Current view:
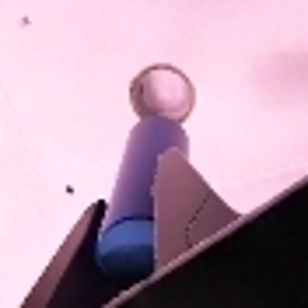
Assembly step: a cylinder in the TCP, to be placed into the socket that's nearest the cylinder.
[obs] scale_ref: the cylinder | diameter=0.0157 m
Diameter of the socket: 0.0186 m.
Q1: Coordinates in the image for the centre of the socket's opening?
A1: [162, 97]
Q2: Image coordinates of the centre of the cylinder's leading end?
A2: [158, 144]
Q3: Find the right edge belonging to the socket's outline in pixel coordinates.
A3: [190, 99]
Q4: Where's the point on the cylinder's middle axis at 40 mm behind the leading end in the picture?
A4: [145, 229]
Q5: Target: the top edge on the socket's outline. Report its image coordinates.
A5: [162, 68]
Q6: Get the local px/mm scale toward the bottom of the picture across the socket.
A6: 3.0
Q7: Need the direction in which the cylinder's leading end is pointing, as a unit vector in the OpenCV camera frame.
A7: [0.06, -0.28, 0.96]
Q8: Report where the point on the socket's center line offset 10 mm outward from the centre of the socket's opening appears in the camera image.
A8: [154, 105]
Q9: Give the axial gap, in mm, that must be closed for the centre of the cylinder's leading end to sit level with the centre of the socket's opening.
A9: Hard to tell at this size: roughly 30 to 50 mm. A closer look would settle it.
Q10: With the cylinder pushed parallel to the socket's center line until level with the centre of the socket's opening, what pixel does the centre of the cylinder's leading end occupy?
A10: [196, 96]
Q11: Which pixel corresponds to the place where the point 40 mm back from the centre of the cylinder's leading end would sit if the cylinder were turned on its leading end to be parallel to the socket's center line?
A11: [102, 216]
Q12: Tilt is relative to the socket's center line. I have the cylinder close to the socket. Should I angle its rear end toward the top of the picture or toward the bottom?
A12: Top
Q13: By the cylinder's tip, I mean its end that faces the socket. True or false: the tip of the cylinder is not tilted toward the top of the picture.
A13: False
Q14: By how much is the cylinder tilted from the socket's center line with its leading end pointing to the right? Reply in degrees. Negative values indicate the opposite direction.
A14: -12
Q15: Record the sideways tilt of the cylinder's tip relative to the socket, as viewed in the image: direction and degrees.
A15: Left, 12°
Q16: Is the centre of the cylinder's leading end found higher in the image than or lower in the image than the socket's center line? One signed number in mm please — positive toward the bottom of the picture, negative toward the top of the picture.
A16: -1.2
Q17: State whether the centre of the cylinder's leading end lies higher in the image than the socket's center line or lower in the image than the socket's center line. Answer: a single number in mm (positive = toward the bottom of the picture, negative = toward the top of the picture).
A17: -1.2
